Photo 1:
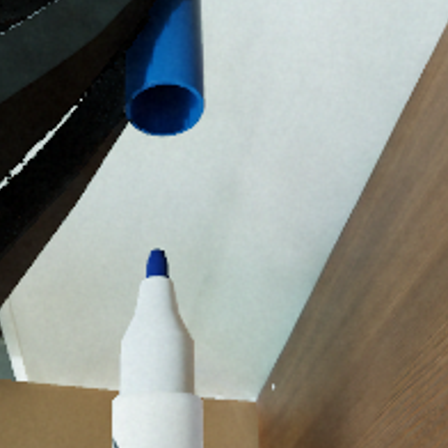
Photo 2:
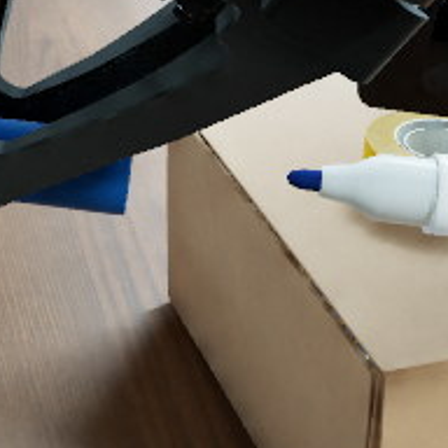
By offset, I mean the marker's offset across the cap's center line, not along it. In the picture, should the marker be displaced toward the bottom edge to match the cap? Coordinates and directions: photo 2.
Yes
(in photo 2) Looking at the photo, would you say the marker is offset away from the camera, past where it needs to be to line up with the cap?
Yes
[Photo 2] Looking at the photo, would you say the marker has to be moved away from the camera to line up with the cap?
No
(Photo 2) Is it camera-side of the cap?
No.
